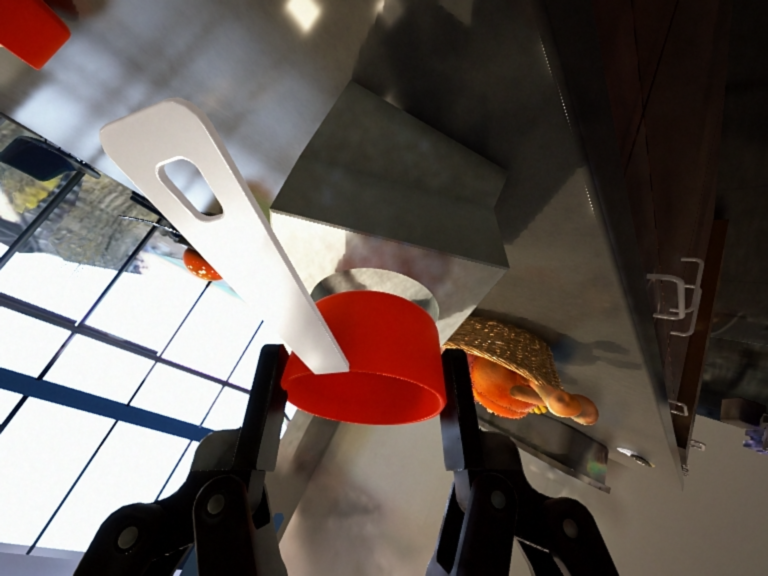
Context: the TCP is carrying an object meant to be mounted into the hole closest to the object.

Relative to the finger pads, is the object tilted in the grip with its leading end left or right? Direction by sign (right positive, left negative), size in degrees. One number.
5

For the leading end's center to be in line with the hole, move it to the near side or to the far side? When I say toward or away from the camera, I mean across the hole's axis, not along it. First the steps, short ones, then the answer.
Leading end at (371, 326), hole at (373, 312)
Gap along the axis ≈ 11.6 mm
Pushed straight in, it lands at (373, 305)
Its miss has a component of 6.9 px to the near side
Scale that way ≈ 1.2 px/mm
Offset = 6.9 / 1.2 = 5.8 mm
Answer: far side

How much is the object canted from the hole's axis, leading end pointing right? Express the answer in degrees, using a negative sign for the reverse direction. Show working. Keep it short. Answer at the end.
Leading end at (371, 326)
30 mm back along its center line: (363, 394)
If it were straight, that would be at (362, 393)
The difference has a component of 1.2 px right
At about 2.62 px/mm, that's 1.2 / 2.62 = 0.5 mm
Its tail end leans asin(0.5 / 30) = 1° that way, so its leading end points left
Answer: -1
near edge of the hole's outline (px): (379, 269)
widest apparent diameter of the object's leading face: 126 px
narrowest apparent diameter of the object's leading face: 66 px
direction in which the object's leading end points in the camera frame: [0.07, -0.77, 0.63]
